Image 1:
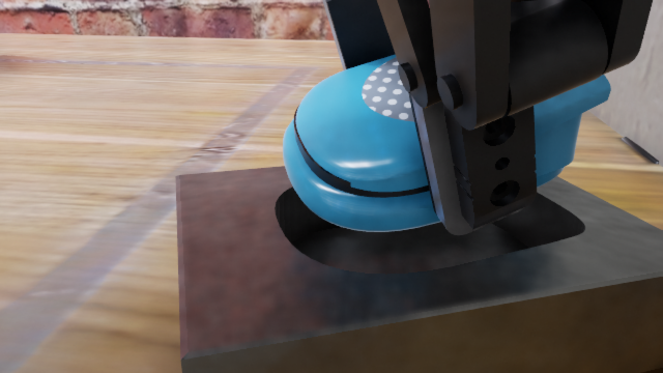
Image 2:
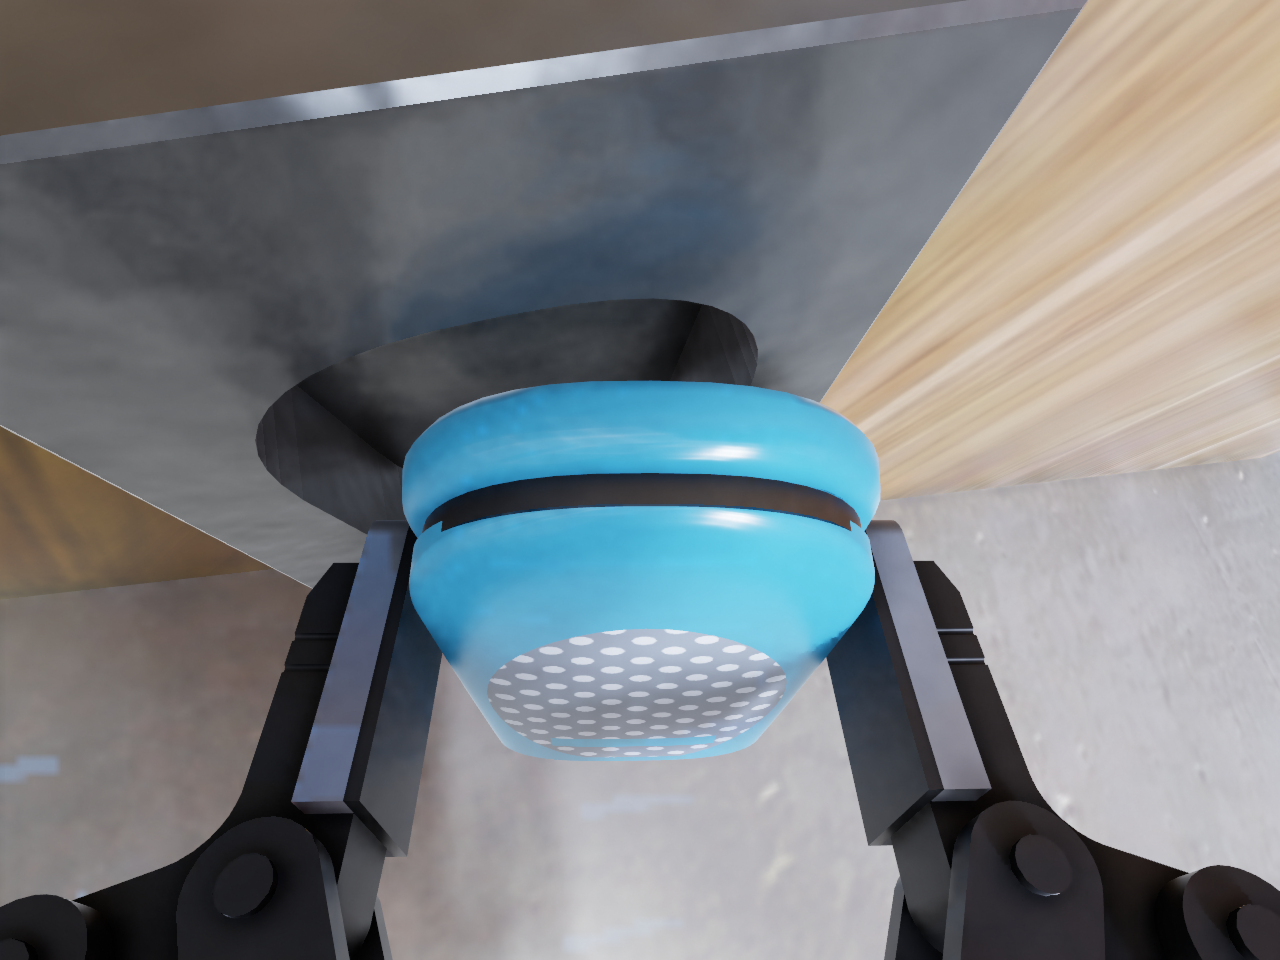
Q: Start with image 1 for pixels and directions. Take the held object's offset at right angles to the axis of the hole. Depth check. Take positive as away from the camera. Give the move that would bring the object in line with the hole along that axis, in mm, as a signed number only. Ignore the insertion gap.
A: -13.0

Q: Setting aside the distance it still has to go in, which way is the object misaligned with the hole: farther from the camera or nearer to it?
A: Farther

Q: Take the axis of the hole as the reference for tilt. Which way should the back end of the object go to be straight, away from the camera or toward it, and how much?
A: Away from the camera, 16 degrees.

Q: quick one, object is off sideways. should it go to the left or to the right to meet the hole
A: to the right

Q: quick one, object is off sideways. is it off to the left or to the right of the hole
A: to the left

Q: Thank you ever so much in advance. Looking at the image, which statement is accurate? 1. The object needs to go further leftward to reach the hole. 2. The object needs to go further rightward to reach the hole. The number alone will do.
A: 2
